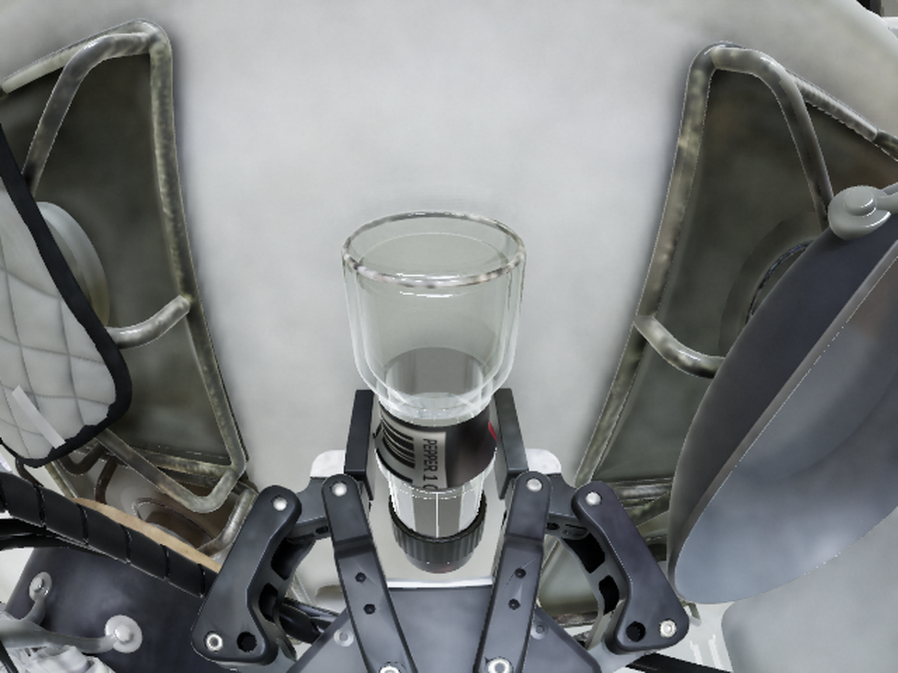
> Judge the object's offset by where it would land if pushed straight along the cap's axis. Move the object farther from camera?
Yes
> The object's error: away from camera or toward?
Toward the camera.
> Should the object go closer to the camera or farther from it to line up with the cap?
Farther
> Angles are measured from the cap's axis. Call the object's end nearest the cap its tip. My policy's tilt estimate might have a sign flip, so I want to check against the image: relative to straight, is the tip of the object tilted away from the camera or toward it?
The tip is tilted away from the camera.
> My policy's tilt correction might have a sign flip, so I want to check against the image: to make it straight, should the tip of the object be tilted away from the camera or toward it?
The tip should be tilted toward the camera.
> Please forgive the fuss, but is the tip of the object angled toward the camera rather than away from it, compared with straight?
No
